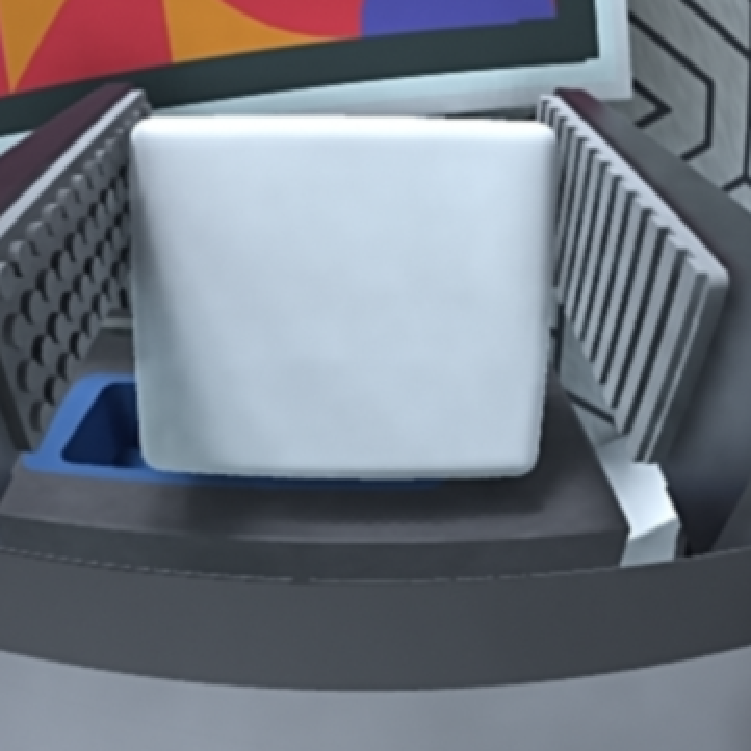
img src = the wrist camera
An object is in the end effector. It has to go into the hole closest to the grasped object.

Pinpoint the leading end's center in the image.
(339, 448)
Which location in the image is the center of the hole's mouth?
(236, 426)
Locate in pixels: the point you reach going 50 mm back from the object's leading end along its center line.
(344, 124)
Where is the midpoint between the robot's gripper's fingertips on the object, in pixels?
(344, 150)
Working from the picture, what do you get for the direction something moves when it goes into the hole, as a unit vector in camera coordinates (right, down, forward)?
[0.03, 0.95, 0.31]
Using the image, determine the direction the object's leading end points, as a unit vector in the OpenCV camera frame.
[-0.01, 0.99, 0.12]
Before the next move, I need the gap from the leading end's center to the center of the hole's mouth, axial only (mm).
6.1 mm
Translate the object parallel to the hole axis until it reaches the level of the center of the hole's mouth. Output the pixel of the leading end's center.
(339, 478)
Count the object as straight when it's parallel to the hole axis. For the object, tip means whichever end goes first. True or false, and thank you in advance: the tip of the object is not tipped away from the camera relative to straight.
True
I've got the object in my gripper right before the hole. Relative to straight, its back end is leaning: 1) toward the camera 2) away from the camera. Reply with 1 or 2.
2
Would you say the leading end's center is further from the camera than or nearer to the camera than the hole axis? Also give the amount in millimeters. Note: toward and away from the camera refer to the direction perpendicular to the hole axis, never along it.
Nearer, 17.6 mm
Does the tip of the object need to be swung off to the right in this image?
Yes.
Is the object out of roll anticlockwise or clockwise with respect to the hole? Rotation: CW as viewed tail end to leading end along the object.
Anticlockwise
